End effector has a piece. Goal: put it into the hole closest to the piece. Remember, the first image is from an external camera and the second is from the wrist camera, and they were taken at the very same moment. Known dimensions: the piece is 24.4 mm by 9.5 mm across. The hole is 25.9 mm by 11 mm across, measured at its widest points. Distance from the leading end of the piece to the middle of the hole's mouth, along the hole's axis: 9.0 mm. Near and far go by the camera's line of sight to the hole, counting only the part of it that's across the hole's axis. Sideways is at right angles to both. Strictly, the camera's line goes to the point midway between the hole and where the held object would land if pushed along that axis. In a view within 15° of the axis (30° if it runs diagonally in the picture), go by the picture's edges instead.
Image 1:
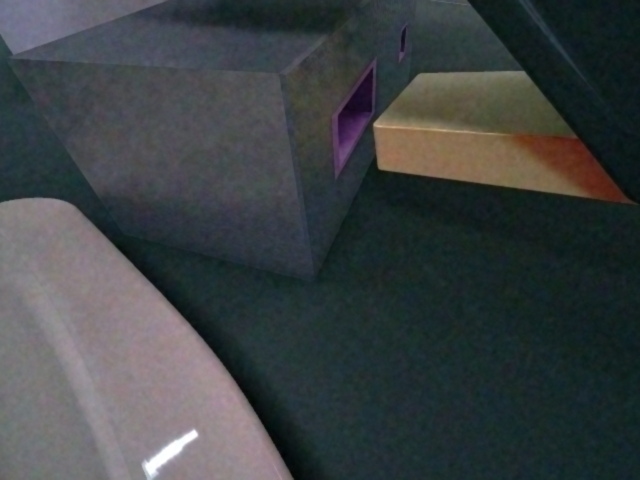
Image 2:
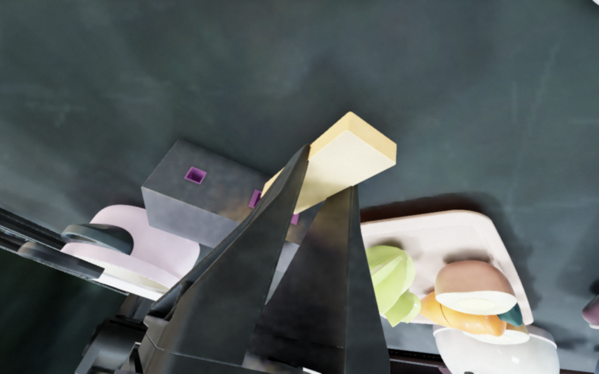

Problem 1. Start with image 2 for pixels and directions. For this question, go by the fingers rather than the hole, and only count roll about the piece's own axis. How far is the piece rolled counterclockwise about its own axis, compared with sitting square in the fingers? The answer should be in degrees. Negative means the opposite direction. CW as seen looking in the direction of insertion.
0

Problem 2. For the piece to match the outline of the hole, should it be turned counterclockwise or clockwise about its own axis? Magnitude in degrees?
clockwise, 2°

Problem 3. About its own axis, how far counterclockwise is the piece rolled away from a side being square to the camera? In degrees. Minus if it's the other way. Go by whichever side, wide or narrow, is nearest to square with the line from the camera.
35

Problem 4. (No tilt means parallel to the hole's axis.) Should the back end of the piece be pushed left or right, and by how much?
Left, 12°

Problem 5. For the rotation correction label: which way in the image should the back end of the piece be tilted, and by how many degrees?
Left, 12°

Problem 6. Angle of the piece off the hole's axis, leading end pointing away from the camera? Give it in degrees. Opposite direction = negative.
5

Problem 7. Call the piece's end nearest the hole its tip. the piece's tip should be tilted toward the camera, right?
yes
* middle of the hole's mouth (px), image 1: (357, 113)
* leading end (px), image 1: (398, 119)
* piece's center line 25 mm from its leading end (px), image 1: (534, 125)
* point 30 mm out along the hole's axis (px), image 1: (508, 127)
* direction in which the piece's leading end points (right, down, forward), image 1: [-0.83, -0.23, 0.51]
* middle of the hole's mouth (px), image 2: (275, 207)
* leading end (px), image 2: (280, 199)
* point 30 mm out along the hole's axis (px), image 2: (292, 181)
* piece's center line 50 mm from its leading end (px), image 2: (331, 165)
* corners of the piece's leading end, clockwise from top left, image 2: (264, 183), (298, 201), (295, 214), (259, 197)
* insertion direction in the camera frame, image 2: [-0.38, 0.53, 0.76]
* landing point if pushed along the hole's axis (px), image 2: (275, 206)
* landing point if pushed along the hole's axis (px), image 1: (357, 115)

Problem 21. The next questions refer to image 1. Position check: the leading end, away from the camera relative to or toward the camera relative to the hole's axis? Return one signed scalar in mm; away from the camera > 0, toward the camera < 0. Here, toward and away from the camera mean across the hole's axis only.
0.2
